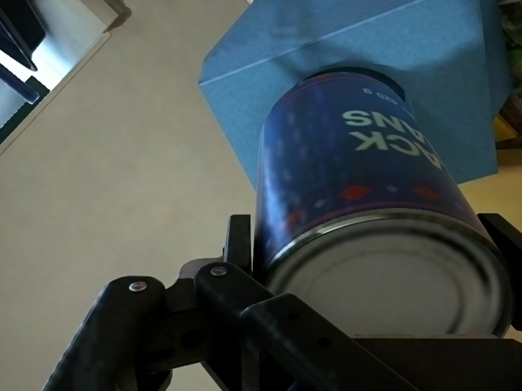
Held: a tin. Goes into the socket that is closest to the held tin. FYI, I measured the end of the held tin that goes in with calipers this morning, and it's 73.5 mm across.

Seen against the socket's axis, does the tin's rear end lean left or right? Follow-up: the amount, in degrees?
2 degrees right
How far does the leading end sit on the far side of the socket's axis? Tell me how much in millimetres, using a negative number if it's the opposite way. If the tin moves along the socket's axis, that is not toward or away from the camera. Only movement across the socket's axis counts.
-13
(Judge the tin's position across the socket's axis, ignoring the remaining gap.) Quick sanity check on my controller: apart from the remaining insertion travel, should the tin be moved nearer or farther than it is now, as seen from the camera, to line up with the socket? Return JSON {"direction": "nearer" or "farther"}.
{"direction": "farther"}
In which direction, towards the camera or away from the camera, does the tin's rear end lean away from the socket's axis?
towards
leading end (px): (335, 147)
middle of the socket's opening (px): (341, 134)
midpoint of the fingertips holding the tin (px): (356, 228)
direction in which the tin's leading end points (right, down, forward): [0.01, -0.55, 0.84]
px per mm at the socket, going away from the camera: 1.6
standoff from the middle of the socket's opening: 29 mm
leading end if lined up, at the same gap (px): (347, 167)
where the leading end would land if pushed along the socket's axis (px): (329, 115)
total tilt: 8 degrees
